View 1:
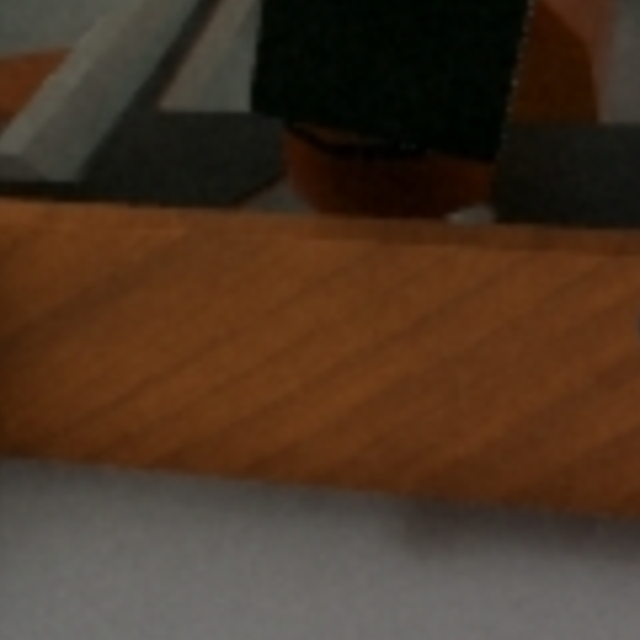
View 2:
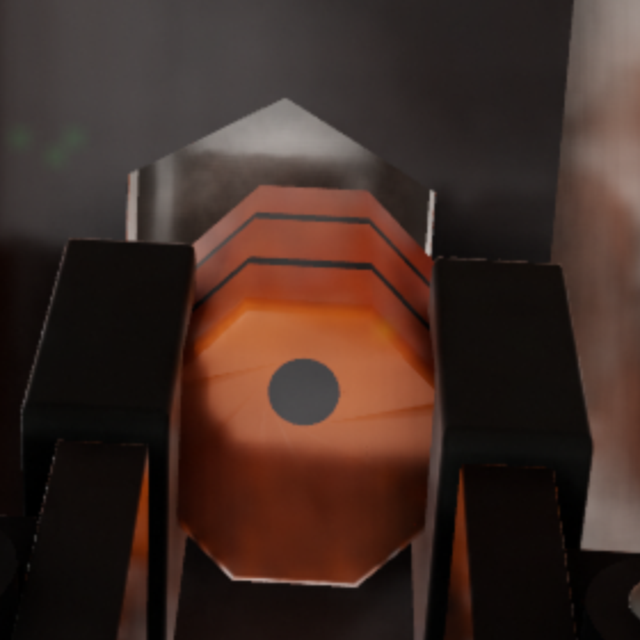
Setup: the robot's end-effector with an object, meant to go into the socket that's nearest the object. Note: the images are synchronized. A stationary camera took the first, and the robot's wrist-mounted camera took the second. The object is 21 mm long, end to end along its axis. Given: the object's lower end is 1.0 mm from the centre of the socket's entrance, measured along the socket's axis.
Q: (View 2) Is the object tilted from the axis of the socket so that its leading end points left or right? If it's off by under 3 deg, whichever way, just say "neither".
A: neither

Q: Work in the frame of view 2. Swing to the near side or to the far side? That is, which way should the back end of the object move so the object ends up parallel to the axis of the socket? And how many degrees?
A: 0 deg

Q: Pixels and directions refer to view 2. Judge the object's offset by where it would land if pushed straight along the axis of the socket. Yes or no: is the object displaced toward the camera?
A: No

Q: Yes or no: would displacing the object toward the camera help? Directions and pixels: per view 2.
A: Yes
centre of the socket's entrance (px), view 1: [363, 207]
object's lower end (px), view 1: [392, 185]
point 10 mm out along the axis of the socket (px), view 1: [355, 89]
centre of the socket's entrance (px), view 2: [277, 268]
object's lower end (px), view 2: [307, 307]
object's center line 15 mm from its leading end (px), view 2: [303, 403]
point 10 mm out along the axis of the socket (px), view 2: [269, 326]
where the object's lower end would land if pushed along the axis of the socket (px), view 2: [308, 301]
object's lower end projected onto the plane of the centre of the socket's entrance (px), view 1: [393, 196]

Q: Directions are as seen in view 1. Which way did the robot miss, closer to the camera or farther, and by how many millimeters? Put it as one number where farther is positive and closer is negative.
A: +1.5 mm

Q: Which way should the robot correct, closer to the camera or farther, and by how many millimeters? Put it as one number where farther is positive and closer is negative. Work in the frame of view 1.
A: -1.5 mm
